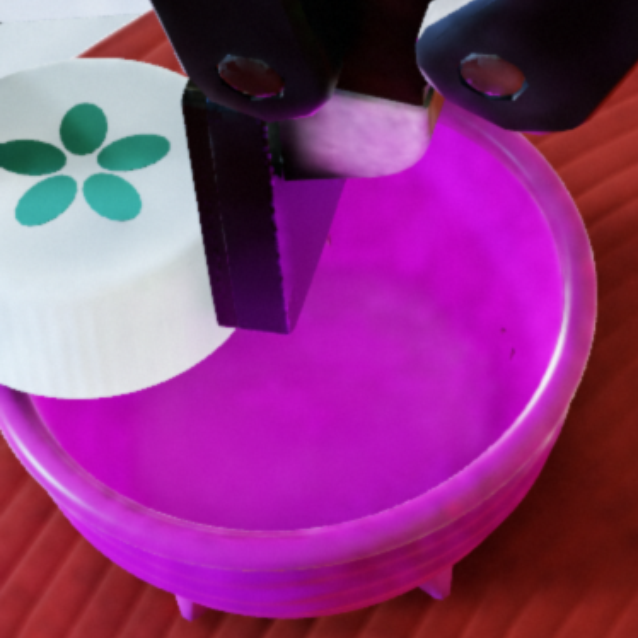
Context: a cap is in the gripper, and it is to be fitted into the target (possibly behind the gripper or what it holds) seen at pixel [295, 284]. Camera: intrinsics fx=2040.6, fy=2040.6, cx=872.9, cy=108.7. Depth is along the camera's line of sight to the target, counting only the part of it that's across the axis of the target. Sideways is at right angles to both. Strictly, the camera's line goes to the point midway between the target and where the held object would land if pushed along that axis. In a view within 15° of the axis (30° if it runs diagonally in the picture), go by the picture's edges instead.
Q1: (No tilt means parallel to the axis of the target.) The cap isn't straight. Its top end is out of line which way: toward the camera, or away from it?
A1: away
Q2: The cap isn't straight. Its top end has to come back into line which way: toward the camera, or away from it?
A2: toward
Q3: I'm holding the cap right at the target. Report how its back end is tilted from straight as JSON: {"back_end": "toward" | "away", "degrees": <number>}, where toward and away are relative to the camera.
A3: {"back_end": "away", "degrees": 4}
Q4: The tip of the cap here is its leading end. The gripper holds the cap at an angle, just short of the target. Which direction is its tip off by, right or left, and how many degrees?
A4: Left, 2 degrees
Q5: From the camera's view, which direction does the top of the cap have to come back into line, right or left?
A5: Left
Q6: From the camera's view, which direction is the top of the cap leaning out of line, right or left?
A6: Right
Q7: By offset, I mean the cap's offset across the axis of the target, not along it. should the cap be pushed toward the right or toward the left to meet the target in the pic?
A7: toward the right
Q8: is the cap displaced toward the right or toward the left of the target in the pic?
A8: toward the left
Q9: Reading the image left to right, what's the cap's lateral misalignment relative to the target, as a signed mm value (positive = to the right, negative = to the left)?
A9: -17 mm
